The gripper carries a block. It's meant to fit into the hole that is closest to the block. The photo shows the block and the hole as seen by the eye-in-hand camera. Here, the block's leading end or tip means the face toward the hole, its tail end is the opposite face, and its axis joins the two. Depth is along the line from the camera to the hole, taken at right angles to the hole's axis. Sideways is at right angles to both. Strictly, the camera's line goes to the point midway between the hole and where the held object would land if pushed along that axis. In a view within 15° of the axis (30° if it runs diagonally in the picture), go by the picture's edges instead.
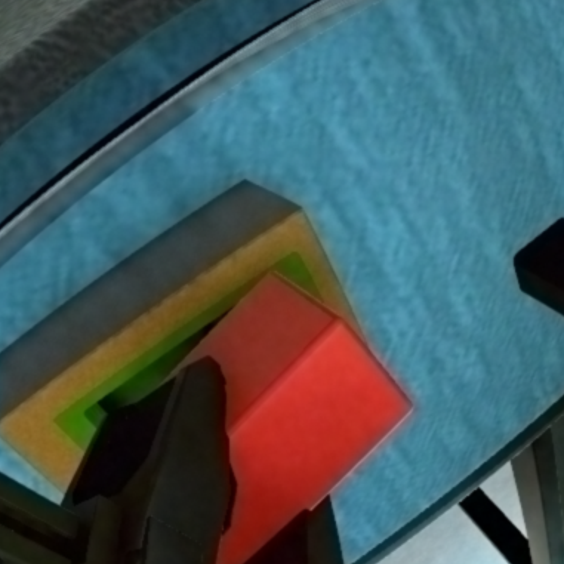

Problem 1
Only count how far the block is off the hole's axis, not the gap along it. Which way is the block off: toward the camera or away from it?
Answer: Toward the camera, 7.2 mm.
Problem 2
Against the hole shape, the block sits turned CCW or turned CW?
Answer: CCW
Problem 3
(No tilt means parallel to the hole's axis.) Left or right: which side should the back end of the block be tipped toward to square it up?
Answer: Left
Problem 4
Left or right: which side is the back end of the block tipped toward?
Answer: Right
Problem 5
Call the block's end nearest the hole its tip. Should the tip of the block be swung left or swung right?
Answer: It should be swung right.
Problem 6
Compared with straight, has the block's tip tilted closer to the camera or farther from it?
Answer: Farther from the camera.
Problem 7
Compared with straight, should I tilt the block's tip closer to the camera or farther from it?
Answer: Closer to the camera.
